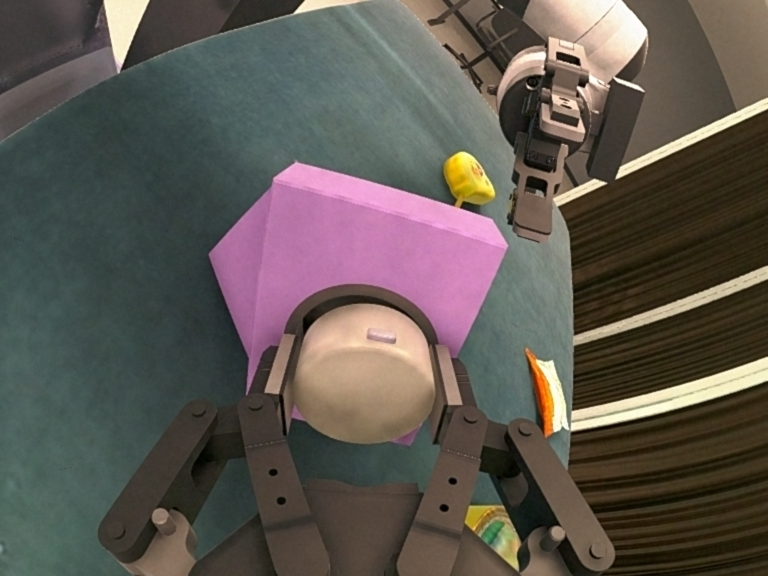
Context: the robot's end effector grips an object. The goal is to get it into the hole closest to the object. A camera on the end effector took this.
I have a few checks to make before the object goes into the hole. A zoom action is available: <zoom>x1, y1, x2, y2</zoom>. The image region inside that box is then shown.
<zoom>240, 220, 470, 450</zoom>
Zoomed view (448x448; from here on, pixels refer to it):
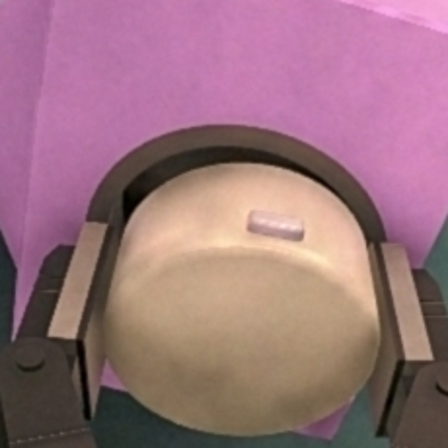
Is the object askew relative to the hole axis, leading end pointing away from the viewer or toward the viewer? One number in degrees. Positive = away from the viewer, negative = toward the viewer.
-1
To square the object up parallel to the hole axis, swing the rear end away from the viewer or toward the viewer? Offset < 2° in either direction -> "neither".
neither
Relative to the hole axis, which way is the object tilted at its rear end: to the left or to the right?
right
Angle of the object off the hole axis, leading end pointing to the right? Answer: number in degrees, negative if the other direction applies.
-4
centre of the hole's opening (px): (233, 260)
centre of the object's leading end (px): (243, 266)
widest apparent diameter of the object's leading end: 247 px
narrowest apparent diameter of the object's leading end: 189 px
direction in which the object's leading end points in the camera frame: [-0.02, -0.50, 0.87]
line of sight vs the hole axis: 39°
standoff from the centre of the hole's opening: 3 mm
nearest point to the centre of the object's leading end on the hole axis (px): (232, 269)
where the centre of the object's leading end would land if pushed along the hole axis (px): (244, 257)
